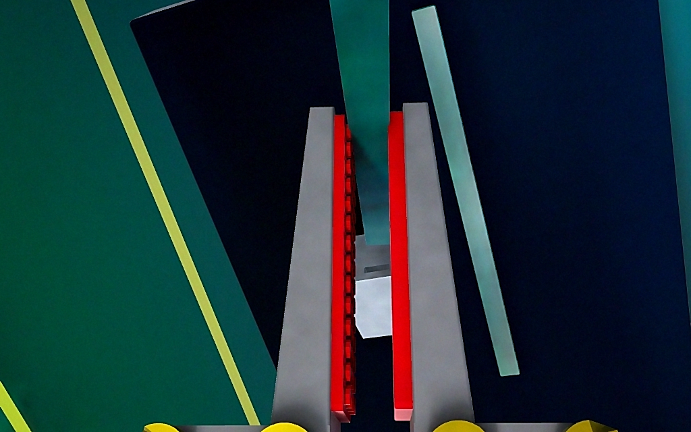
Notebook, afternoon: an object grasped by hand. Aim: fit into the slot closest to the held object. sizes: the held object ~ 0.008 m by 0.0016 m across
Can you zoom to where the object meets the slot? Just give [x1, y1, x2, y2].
[330, 160, 450, 280]
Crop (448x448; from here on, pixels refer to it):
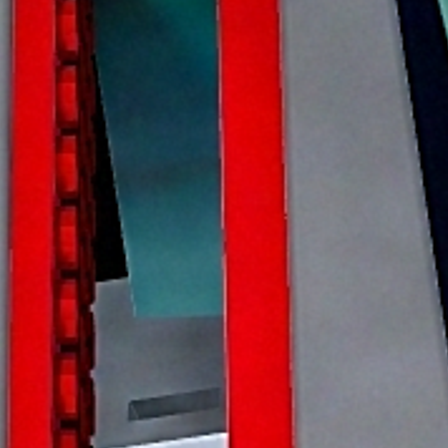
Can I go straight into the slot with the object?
No. Tilt the object's tail end 4° left and 33° to the far side, pivoting on its leading end. Move the object 4 mm left and 2 mm to the far side. Then slide it straight in.
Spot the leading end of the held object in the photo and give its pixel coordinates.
[179, 308]
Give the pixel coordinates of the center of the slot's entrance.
[173, 404]
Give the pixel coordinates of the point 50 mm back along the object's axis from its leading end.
[166, 130]
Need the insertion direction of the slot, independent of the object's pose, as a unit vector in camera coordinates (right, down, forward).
[0.33, 0.68, 0.65]
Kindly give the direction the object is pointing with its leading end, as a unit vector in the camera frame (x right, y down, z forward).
[0.07, 0.28, 0.96]
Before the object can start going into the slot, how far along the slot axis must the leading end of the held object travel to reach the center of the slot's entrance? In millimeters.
13 mm
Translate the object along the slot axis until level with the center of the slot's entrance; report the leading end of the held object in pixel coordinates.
[221, 398]
